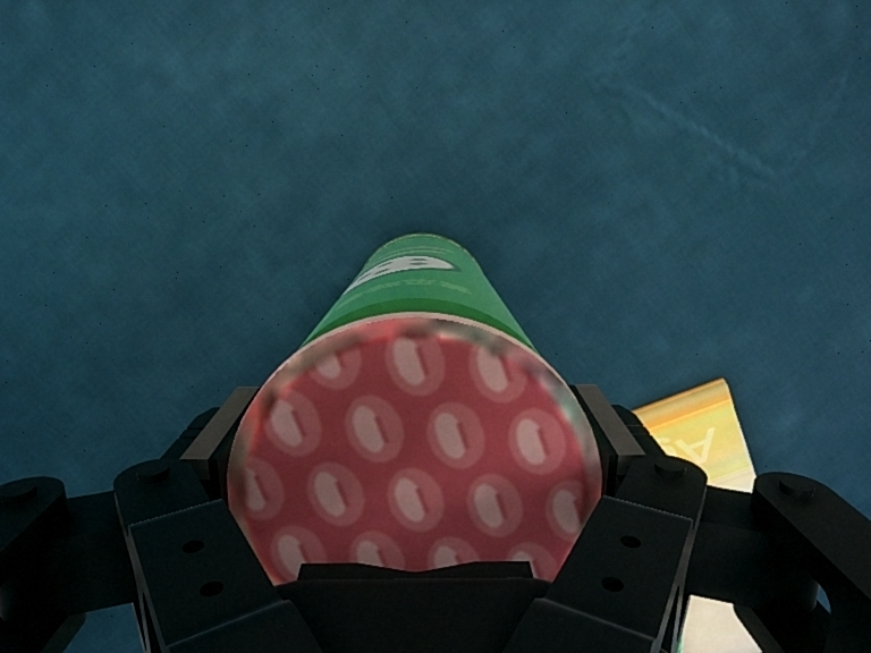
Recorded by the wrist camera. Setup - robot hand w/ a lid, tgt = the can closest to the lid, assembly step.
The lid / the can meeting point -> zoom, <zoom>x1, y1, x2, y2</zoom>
<zoom>40, 113, 580, 653</zoom>
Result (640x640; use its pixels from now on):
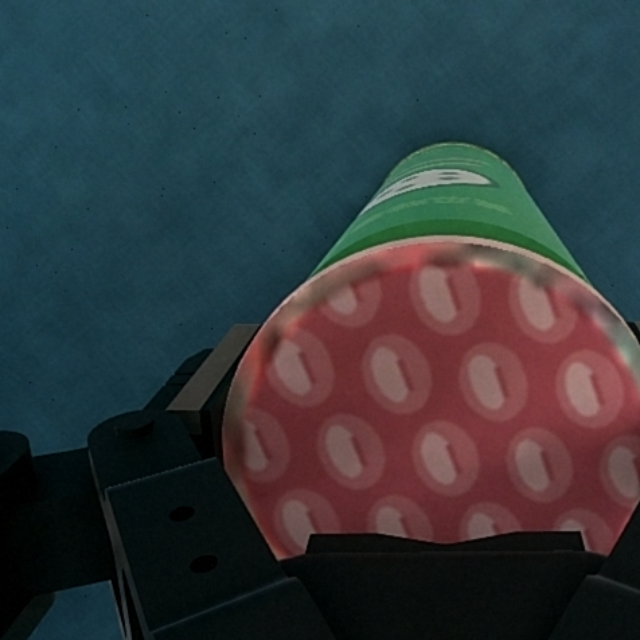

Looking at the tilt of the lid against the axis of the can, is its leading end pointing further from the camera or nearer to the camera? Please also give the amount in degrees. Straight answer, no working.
4 degrees nearer

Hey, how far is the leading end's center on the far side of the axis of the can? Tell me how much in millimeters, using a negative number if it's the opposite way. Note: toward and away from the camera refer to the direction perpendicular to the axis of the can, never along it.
1

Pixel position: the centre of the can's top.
(447, 400)

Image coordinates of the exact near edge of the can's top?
(446, 216)

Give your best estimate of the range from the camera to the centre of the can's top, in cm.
14.3 cm

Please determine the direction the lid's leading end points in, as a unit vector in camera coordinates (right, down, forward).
[-0.02, -0.24, 0.97]

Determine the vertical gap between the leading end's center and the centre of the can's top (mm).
18

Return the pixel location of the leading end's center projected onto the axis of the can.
(447, 442)

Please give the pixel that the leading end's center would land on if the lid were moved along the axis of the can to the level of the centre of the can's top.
(446, 403)

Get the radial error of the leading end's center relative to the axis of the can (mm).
1
